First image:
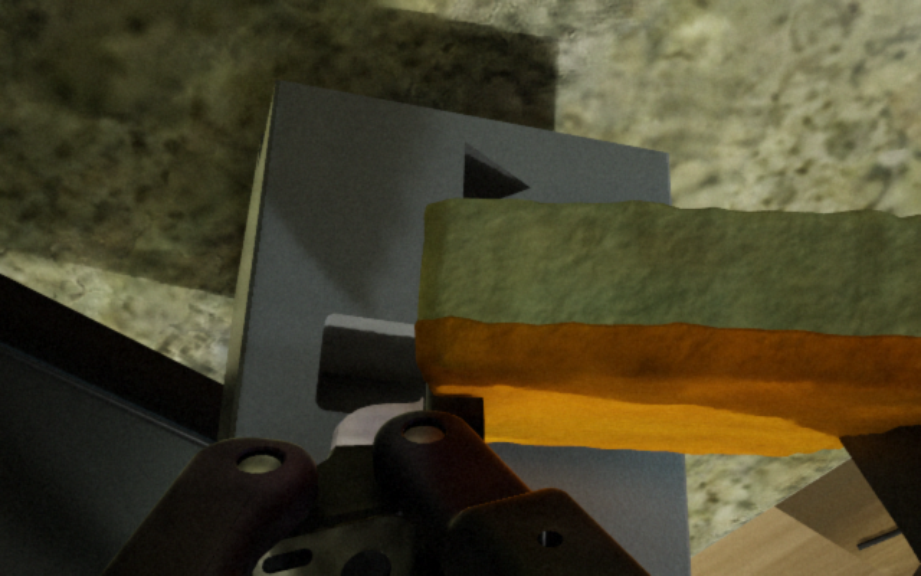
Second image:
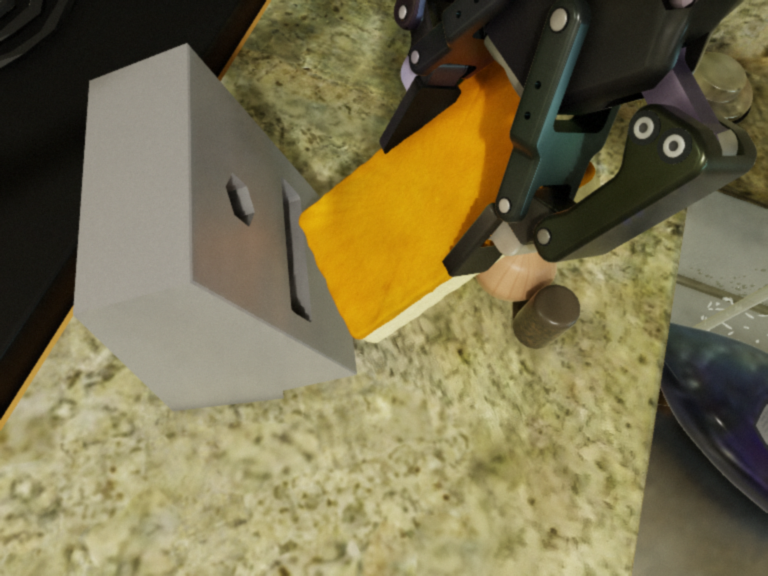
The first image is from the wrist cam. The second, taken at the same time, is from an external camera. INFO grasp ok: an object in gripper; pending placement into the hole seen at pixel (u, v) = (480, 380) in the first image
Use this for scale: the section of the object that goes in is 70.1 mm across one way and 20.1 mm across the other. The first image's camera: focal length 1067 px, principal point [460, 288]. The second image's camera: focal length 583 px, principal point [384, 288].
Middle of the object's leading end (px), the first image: [623, 405]
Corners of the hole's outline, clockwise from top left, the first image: [324, 312], [629, 354], [632, 448], [314, 411]
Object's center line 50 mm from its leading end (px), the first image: [657, 373]
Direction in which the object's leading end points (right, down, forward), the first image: [0.04, 0.21, 0.98]
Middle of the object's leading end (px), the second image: [332, 280]
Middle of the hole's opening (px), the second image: [296, 248]
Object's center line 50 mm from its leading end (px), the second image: [419, 215]
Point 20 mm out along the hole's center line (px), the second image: [333, 238]
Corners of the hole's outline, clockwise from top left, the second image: [280, 174], [300, 196], [312, 324], [291, 310]
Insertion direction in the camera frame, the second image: [-0.94, 0.24, 0.23]
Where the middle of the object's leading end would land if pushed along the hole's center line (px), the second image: [292, 291]
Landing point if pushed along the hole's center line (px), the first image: [588, 431]

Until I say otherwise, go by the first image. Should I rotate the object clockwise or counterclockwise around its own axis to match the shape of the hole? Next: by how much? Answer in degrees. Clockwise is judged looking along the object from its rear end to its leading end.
Clockwise, 1 degree

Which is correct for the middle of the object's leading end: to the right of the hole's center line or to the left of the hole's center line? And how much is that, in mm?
Right, 25 mm

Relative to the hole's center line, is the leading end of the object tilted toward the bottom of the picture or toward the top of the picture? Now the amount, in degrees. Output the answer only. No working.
Up, 12 degrees

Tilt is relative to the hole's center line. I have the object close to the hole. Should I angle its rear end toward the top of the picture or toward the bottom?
Top

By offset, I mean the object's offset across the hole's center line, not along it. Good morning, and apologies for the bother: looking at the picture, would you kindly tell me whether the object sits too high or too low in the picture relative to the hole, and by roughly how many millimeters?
Too low, by 10 mm
